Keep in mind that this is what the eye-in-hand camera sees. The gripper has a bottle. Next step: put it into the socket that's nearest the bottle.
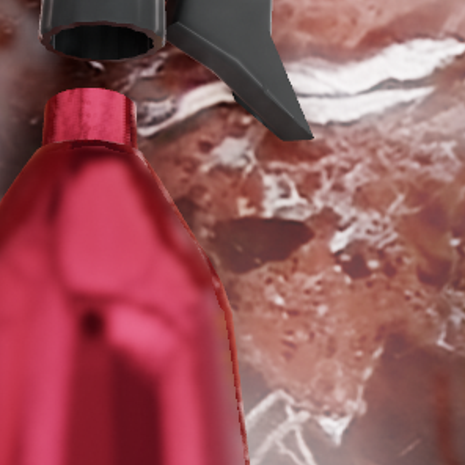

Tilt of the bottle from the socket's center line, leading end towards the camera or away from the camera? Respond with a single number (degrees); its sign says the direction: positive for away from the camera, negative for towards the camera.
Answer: 18
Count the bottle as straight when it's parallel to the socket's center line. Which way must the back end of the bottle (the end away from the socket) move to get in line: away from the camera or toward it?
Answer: Away from the camera
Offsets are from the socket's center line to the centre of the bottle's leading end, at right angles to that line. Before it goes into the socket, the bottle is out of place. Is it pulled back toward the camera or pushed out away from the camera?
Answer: Pushed out
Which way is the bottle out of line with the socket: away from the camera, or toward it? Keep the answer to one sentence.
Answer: It is out of line away from the camera.
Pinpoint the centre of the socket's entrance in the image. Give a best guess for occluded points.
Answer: [101, 44]
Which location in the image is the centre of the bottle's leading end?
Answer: [90, 111]
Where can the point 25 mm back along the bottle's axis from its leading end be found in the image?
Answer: [87, 220]
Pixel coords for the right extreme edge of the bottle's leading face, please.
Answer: [136, 112]
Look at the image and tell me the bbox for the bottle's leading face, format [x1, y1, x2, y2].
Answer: [44, 88, 136, 129]
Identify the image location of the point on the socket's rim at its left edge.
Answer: [49, 43]
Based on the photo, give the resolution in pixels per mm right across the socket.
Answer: 4.5
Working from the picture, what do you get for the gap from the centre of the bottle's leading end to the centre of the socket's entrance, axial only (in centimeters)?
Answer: 1.40
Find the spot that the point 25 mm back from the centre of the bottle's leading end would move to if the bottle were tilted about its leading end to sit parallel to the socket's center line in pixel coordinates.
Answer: [85, 221]
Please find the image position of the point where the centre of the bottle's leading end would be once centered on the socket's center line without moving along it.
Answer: [98, 107]
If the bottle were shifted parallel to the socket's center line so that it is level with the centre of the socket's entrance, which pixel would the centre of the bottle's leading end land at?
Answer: [92, 52]
